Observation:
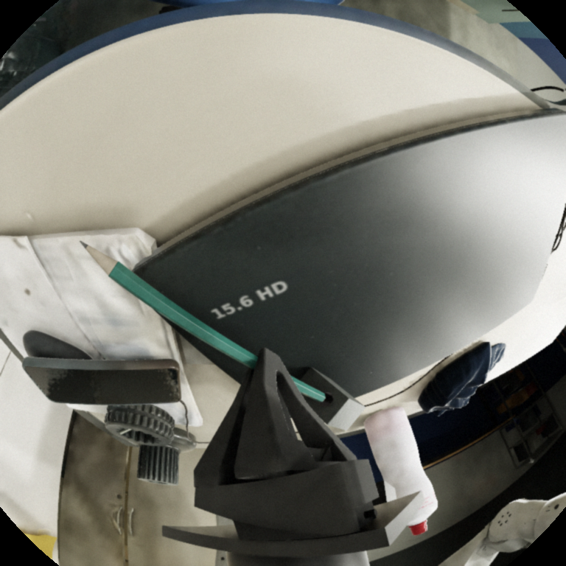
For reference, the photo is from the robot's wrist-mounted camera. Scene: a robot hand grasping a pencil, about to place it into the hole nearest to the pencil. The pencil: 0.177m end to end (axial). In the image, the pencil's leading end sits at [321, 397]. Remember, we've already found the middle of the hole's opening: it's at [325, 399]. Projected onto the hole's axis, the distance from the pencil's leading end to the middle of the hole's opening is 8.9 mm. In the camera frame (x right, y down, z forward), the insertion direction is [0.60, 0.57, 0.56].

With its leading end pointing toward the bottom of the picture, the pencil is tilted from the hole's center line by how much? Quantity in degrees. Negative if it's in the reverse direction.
+0.2
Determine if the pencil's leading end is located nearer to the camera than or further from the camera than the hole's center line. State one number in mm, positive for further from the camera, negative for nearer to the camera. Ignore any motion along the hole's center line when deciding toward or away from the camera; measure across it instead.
-2
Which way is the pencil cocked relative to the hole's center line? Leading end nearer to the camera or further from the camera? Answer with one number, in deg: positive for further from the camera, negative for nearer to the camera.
-0.1
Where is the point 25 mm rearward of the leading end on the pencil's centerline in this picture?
[303, 388]
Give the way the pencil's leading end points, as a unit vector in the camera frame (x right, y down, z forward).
[0.60, 0.57, 0.56]
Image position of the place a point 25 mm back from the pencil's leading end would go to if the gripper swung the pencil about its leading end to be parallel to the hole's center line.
[303, 388]
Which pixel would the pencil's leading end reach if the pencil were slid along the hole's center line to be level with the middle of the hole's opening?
[327, 400]
